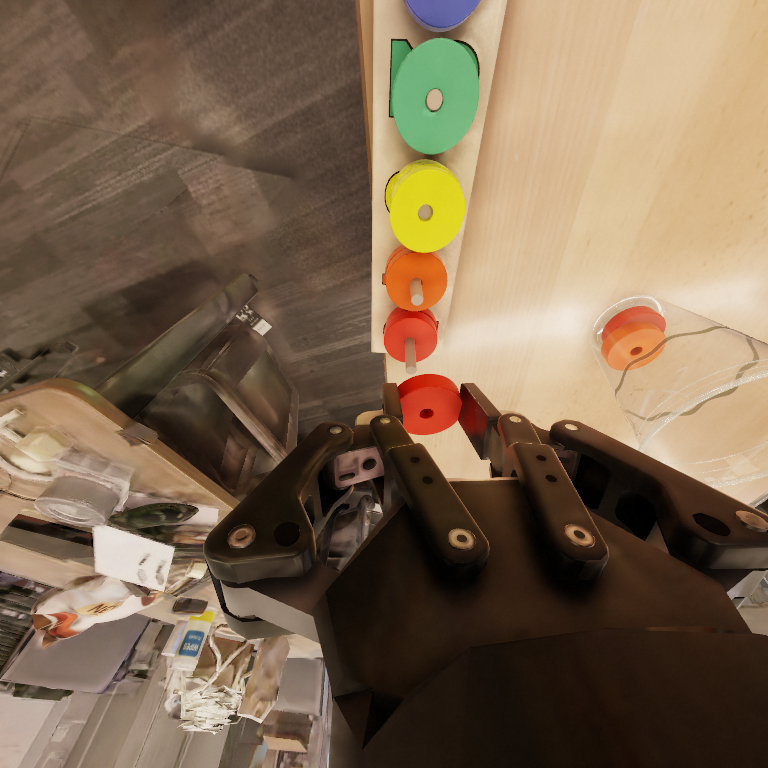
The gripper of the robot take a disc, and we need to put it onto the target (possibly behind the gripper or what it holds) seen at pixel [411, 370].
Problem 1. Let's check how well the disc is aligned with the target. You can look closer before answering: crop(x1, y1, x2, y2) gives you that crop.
crop(360, 340, 470, 450)
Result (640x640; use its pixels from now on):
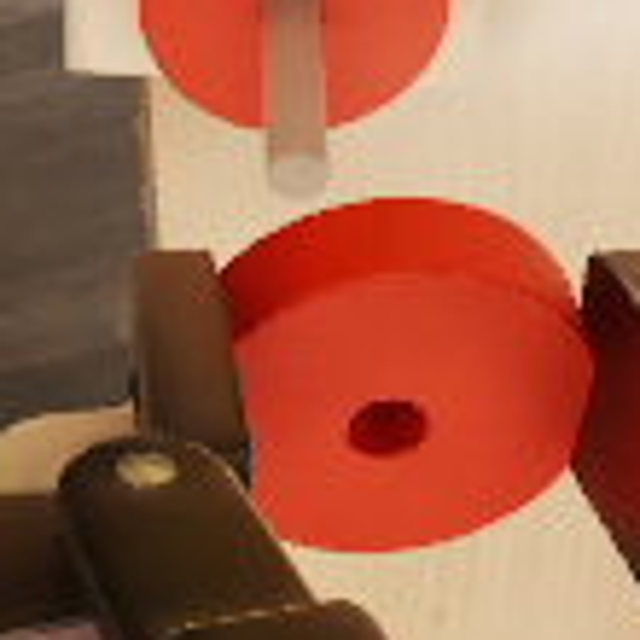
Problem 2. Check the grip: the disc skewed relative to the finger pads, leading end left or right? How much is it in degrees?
0 degrees
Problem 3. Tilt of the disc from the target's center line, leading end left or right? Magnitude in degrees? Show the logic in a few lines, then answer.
Leading end at [377, 344]
10 mm back along its center line: [394, 423]
If it were straight, that would be at [384, 422]
The difference has a component of 9.5 px right
At about 11.34 px/mm, that's 9.5 / 11.34 = 0.8 mm
Its rear end leans asin(0.8 / 10) = 5° that way, so its leading end points left
Answer: Left, 5 degrees
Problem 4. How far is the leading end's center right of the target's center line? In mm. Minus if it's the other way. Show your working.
Leading end at [377, 344], target at [298, 178]
Gap along the axis ≈ 26.7 mm
Pushed straight on, it lands at [359, 166]
Its miss has a component of 61.9 px right
Scale that way ≈ 9.63 px/mm
Offset = 61.9 / 9.63 = 6.4 mm
Answer: 6.4
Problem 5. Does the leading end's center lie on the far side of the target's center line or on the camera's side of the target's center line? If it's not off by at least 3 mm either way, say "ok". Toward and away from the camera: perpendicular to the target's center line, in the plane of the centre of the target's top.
ok
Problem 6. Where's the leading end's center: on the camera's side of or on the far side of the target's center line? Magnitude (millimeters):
Camera's side, 0.9 mm
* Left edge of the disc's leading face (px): [180, 370]
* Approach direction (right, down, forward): [0.03, -0.66, 0.75]
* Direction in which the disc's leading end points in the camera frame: [-0.06, -0.67, 0.74]
